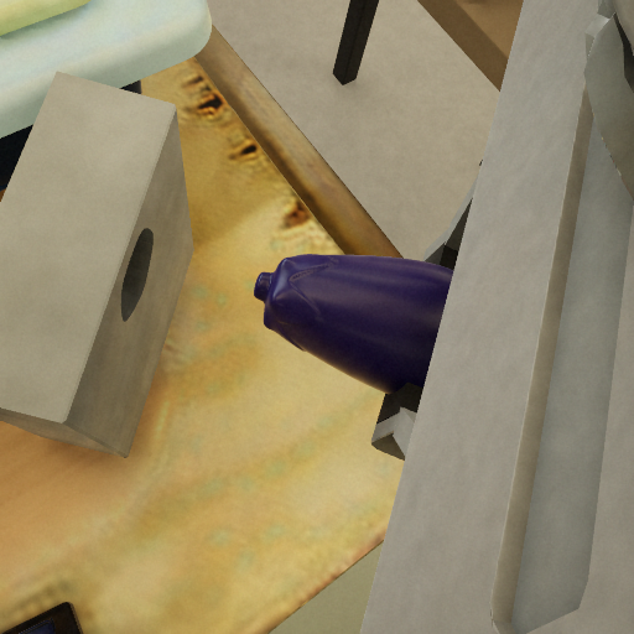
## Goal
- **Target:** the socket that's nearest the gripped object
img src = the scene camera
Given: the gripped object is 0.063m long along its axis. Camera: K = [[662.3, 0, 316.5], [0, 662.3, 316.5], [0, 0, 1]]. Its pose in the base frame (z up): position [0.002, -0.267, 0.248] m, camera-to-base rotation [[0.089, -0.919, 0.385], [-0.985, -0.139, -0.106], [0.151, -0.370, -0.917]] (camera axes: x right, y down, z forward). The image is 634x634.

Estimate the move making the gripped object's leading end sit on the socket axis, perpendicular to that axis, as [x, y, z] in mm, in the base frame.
[-0.6, 0.1, -11.9]
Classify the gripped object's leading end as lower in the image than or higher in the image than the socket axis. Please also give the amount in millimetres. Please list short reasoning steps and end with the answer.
Leading end at [255, 283], socket at [137, 273]
Gap along the axis ≈ 31.4 mm
Pushed straight in, it lands at [133, 251]
Its miss has a component of 20.9 px up in the image
Scale that way ≈ 3.87 px/mm
Offset = 20.9 / 3.87 = 5.4 mm
So: Higher, 5.4 mm
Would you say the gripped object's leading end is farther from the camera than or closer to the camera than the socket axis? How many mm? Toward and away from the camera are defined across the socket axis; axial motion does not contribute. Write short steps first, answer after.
Leading end at [255, 283], socket at [137, 273]
Gap along the axis ≈ 31.4 mm
Pushed straight in, it lands at [133, 251]
Its miss has a component of 9.5 px closer to the camera
Scale that way ≈ 0.89 px/mm
Offset = 9.5 / 0.89 = 10.7 mm
So: Closer, 10.7 mm
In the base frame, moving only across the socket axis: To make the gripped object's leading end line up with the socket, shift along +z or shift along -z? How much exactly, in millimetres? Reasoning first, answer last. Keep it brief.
Move down in the image ≈ 5.4 mm, along [-0.91, 0.12, -0.40]
Move farther from the camera ≈ 10.7 mm, along [0.40, -0.05, -0.91]
z: 5.4 × -0.4 + 10.7 × -0.91 = -11.9 mm
So: -z, 11.9 mm
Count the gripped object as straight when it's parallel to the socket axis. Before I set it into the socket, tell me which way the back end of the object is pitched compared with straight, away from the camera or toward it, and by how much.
Away from the camera by 2°
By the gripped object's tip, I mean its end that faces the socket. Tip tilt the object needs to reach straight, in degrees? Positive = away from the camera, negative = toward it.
+2°
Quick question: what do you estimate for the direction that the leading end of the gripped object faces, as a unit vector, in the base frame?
[0.13, 0.99, 0.05]
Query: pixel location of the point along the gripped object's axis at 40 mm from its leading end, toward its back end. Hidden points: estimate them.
[404, 326]
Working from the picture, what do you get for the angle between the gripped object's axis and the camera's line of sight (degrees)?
90 degrees
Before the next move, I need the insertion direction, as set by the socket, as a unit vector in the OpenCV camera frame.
[-0.97, -0.26, -0.06]
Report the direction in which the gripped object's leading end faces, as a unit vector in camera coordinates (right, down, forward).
[-0.96, -0.27, -0.10]
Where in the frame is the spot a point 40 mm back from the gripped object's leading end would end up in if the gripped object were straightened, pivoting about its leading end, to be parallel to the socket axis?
[406, 324]
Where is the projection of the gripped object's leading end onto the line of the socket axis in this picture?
[251, 304]
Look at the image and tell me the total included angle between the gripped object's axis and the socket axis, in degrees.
3 degrees
